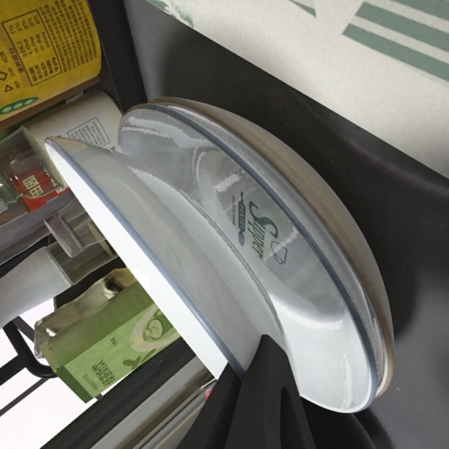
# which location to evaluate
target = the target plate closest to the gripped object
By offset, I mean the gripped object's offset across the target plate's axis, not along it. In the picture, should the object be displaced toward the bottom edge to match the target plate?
Yes
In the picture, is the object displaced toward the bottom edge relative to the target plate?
No
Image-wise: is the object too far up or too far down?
Too far up
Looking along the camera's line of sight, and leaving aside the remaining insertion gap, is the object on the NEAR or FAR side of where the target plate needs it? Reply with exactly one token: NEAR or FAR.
NEAR
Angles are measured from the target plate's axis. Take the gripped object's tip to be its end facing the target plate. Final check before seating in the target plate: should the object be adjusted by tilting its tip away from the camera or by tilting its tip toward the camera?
It should be adjusted by tilting its tip 6° away from the camera.
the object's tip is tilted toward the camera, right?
yes
